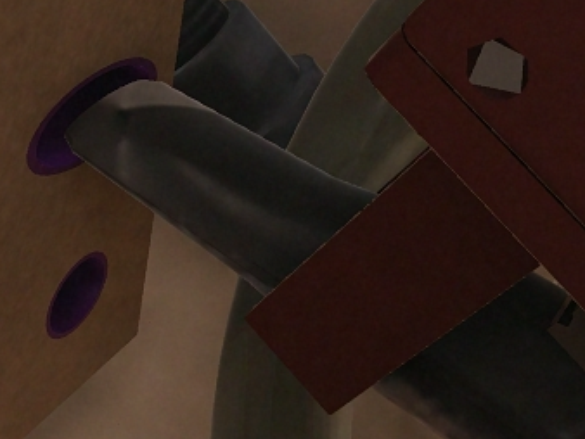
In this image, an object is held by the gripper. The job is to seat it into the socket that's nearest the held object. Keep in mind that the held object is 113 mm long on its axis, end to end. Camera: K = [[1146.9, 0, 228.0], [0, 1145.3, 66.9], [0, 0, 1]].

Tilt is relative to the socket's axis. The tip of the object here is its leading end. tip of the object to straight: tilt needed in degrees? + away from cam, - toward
+5°
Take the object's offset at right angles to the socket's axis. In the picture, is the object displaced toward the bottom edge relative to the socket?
No
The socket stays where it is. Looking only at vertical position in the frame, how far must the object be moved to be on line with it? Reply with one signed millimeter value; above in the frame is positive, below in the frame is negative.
-2.3 mm
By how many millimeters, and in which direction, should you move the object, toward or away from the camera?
1.9 mm away from the camera
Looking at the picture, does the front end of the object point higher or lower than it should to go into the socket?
higher
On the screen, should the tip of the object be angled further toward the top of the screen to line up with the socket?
No
